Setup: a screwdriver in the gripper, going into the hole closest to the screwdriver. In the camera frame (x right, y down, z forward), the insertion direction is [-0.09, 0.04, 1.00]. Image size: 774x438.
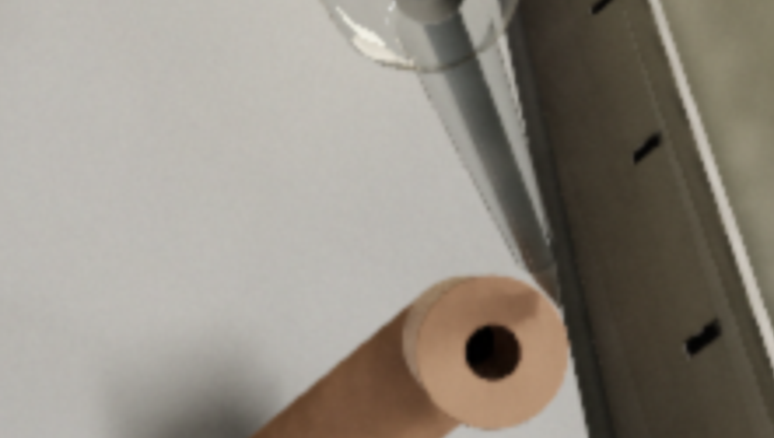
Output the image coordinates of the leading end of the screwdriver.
[554, 298]
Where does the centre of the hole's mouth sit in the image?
[493, 352]
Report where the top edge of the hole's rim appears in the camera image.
[493, 324]
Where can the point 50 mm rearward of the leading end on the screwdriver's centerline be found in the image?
[470, 90]
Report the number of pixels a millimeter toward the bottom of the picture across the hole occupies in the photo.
9.3
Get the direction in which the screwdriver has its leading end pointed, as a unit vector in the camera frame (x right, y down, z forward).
[0.18, 0.37, 0.91]
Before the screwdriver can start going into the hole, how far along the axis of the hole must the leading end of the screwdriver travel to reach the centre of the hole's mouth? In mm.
Unclear when looking along the axis: probably 0 to 13 mm. A side view would help.
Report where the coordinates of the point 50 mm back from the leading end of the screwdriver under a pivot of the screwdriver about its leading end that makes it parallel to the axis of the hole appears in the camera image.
[649, 308]
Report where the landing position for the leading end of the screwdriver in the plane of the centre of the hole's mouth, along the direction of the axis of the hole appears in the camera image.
[551, 298]
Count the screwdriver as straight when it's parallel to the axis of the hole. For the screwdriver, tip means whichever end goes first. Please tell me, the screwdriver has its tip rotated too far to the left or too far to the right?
Too far to the right.
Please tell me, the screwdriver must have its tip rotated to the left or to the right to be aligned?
To the left.
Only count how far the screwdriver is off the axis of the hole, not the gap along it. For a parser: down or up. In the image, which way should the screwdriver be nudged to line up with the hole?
down
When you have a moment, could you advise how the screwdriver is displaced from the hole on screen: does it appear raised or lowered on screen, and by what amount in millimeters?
Raised, 5.9 mm
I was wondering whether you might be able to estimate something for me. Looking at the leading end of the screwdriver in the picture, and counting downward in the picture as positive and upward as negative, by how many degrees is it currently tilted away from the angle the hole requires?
+19°
